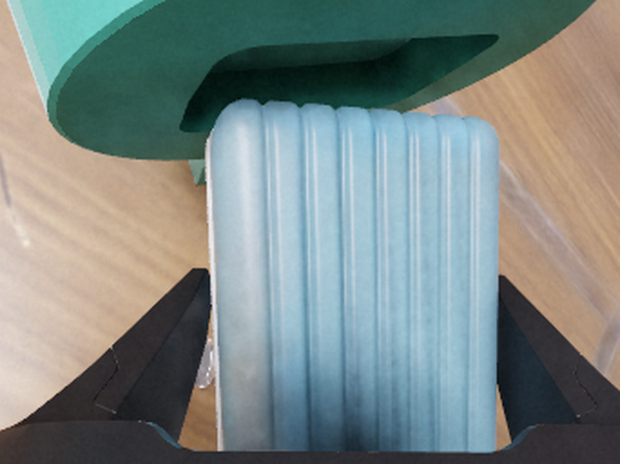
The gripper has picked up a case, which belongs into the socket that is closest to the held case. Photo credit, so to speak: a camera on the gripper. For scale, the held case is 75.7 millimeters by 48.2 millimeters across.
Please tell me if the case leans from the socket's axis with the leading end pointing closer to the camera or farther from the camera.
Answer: farther

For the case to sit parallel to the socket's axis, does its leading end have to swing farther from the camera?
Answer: no

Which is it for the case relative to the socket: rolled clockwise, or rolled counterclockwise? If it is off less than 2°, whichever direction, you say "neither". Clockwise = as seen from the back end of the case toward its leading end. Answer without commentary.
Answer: counterclockwise

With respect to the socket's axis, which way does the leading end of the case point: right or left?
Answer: right

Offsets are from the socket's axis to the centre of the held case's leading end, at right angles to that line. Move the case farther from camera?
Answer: No

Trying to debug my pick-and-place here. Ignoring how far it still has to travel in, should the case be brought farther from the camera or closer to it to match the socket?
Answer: Closer

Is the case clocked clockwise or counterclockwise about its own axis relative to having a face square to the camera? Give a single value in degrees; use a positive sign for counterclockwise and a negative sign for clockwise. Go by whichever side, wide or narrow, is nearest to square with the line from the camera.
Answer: -18

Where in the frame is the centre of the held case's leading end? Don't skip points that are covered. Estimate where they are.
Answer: [346, 120]

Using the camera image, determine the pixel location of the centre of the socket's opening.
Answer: [339, 85]

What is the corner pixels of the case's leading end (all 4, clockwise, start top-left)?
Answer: [233, 90], [484, 111], [419, 140], [224, 128]

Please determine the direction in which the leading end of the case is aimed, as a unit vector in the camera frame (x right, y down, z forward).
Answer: [-0.01, -1.00, -0.09]

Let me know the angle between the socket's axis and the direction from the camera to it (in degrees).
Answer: 75°

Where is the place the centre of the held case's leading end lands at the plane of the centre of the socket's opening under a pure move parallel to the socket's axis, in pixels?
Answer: [338, 89]

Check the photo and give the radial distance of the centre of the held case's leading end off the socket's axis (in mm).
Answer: 3.4 mm
